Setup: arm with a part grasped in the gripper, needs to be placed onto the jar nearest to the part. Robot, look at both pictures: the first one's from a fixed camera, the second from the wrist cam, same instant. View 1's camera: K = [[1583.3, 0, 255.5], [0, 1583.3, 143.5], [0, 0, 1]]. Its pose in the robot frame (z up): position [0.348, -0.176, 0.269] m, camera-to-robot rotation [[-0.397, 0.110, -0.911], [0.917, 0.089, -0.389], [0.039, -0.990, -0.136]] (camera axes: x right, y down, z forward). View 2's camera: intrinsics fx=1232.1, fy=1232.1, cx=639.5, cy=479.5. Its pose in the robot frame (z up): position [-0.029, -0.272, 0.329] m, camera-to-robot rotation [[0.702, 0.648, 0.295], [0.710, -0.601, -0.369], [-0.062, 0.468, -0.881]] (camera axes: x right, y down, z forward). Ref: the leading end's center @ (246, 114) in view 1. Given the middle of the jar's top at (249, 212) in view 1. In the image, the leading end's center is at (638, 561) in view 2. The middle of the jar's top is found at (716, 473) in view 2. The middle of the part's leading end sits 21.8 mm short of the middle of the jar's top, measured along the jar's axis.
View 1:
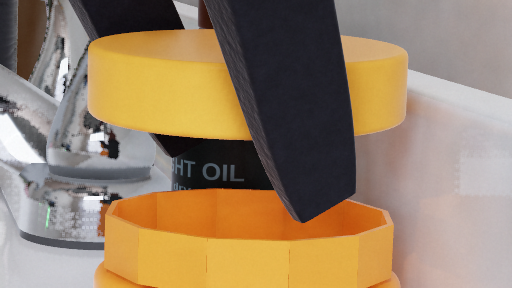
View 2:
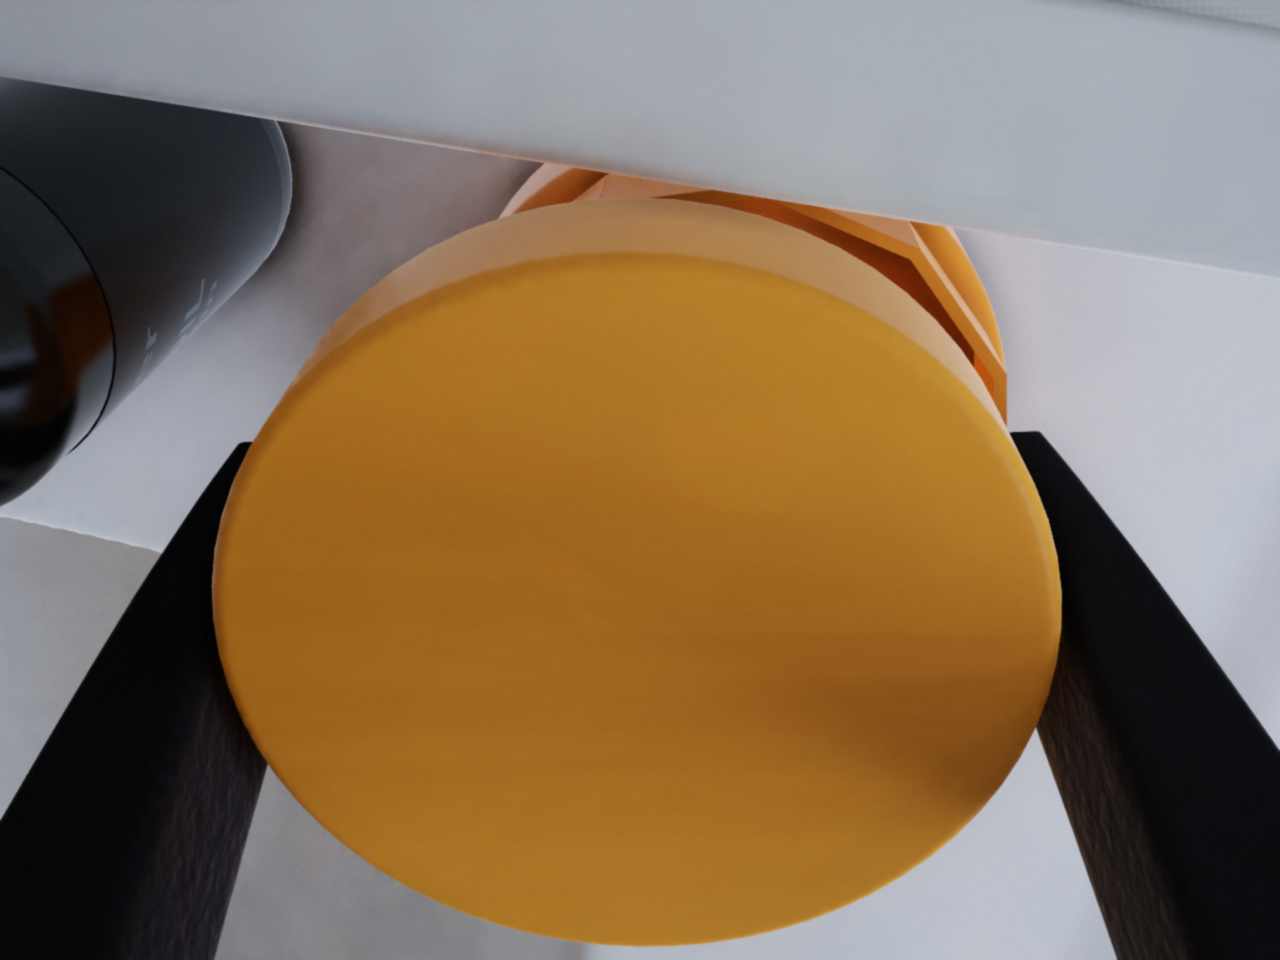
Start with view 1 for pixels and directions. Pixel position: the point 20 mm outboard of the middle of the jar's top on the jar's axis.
(253, 126)
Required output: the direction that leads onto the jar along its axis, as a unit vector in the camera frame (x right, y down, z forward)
[-0.04, 0.99, 0.14]
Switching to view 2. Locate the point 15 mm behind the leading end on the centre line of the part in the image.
(632, 655)
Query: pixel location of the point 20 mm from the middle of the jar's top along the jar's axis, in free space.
(714, 566)
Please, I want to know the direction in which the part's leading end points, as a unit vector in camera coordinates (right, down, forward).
[0.03, -0.49, 0.87]
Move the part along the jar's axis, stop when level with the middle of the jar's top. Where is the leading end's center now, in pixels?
(650, 461)
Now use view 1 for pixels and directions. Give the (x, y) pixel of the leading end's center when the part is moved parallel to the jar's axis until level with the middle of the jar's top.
(243, 206)
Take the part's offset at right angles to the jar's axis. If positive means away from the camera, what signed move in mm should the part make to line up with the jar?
-7 mm
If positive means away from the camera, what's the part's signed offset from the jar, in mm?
+7 mm
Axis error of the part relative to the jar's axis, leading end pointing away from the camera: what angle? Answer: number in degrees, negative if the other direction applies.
+2.1
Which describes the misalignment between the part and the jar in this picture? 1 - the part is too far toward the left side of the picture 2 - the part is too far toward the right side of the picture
1
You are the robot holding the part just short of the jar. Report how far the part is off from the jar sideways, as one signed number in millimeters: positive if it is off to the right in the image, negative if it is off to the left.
-2 mm
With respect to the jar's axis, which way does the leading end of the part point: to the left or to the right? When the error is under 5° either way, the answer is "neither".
neither
